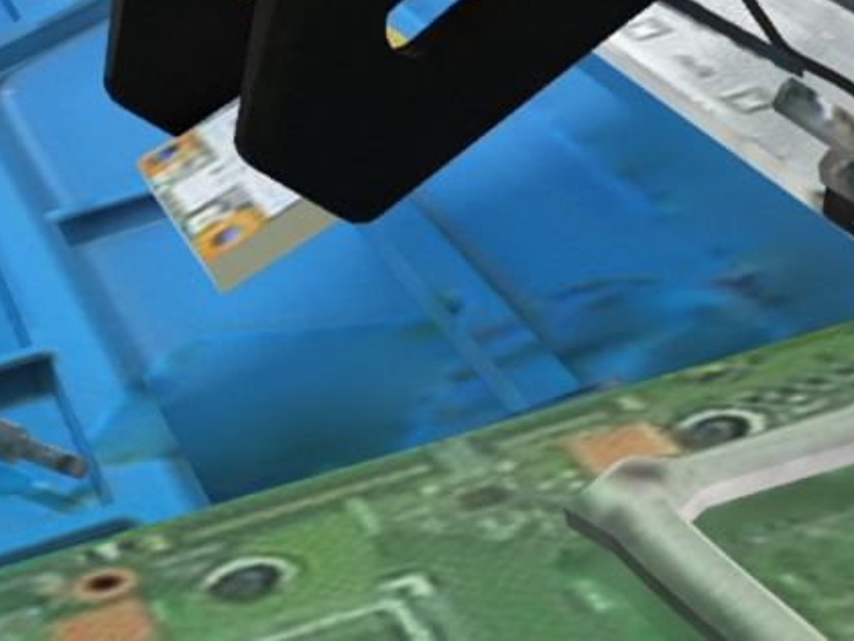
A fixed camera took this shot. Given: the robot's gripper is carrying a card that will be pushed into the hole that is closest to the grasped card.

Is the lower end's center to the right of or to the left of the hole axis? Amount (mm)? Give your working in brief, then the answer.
Lower end at (309, 162), hole at (305, 360)
Gap along the axis ≈ 20.0 mm
Pushed straight in, it lands at (353, 353)
Its miss has a component of 48.2 px to the right
Scale that way ≈ 10.45 px/mm
Offset = 48.2 / 10.45 = 4.6 mm
Answer: right, 4.6 mm
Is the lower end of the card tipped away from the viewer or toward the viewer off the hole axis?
away
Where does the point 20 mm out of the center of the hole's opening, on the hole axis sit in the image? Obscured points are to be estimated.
(261, 170)
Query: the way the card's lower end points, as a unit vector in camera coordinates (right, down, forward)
[0.46, 0.83, 0.31]
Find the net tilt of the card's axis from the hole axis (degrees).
14 degrees
